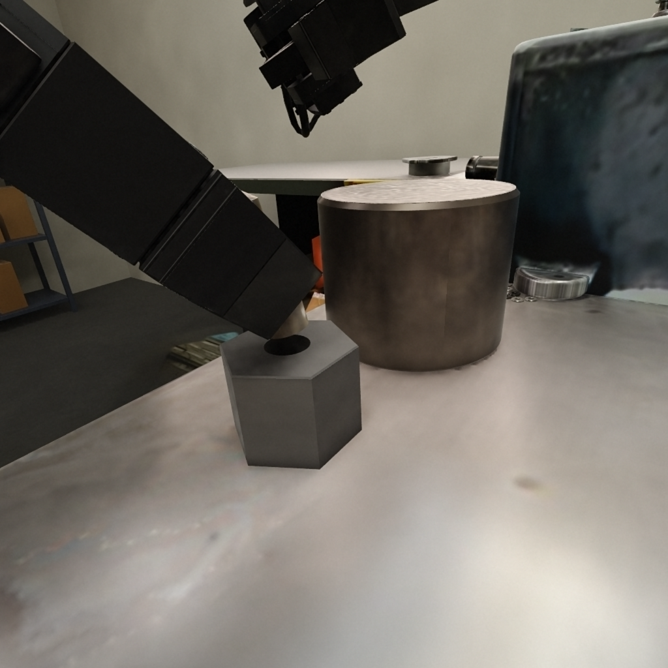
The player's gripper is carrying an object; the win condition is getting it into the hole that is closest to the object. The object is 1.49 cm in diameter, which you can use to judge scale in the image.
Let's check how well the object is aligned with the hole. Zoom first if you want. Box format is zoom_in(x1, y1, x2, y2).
zoom_in(140, 150, 390, 400)
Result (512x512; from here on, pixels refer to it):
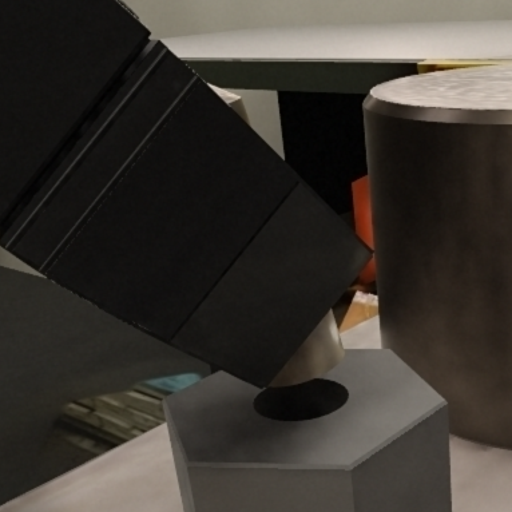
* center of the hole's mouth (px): [301, 398]
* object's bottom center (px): [300, 363]
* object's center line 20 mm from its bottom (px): [261, 248]
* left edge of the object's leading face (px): [255, 376]
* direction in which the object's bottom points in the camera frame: [0.24, 0.87, 0.43]
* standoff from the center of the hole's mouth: 6.2 mm
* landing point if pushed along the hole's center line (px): [303, 397]
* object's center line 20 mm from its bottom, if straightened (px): [286, 244]
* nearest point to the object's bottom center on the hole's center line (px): [297, 364]
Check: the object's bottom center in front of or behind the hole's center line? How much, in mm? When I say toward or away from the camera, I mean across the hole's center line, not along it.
behind, 0.1 mm
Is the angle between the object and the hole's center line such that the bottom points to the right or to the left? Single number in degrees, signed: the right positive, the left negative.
+11
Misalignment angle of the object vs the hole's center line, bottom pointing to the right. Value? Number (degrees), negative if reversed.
+11
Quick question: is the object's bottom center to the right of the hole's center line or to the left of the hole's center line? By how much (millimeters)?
right, 0.5 mm
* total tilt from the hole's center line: 11°
